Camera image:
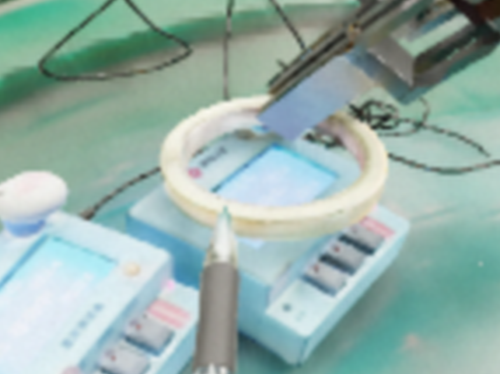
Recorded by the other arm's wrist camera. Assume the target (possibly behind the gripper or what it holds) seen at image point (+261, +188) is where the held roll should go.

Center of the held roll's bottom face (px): (273, 170)
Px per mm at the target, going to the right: 2.2
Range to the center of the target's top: 30.5 cm
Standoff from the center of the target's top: 14 mm
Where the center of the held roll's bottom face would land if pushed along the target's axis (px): (269, 193)
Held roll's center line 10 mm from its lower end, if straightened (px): (276, 153)
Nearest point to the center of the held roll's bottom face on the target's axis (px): (265, 165)
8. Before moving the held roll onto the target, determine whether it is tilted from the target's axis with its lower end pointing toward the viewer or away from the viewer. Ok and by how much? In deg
Away, 1°
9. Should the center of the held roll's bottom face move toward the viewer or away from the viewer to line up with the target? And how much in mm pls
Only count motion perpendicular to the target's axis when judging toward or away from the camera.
Can't tell exactly from this view: probably between 7 mm toward and 5 mm away. A closer look or another angle would help.
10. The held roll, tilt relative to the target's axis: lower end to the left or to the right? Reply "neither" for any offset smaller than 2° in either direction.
Right
